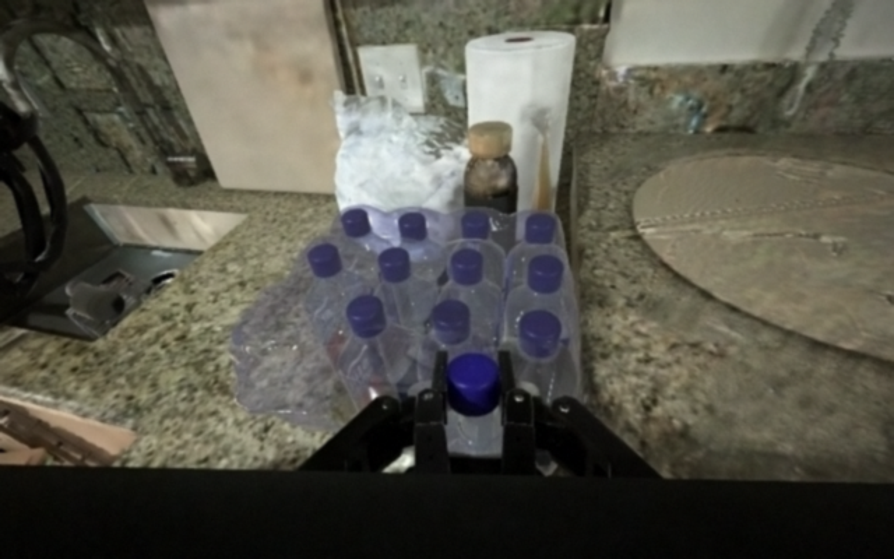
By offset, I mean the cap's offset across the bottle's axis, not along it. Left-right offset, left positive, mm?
3 mm

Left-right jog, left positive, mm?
-3 mm

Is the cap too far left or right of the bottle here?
left

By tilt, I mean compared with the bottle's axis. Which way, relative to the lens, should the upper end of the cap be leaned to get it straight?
Toward the lens

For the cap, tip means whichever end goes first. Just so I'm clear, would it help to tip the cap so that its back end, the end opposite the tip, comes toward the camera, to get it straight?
Yes

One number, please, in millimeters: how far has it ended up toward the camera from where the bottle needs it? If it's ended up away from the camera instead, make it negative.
-2 mm

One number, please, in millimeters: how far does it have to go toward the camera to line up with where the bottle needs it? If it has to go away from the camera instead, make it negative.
+2 mm

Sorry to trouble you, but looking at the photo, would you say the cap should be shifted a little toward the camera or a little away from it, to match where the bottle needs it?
toward
